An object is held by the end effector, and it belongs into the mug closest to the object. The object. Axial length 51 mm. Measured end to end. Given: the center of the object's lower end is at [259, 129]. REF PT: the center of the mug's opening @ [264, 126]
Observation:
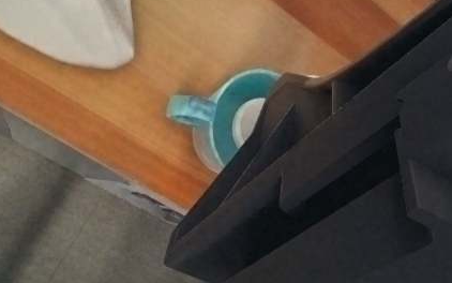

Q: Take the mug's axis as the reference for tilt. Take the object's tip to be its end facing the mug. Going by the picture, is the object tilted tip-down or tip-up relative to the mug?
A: tip-down

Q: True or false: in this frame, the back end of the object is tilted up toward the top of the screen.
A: True
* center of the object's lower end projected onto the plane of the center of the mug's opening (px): [256, 130]

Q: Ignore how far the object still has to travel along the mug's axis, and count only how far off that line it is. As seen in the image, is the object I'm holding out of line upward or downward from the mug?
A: downward

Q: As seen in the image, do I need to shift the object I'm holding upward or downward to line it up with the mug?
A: upward

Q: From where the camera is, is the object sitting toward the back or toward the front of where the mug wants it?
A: front

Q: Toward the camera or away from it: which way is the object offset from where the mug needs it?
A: Toward
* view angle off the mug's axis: 30 degrees
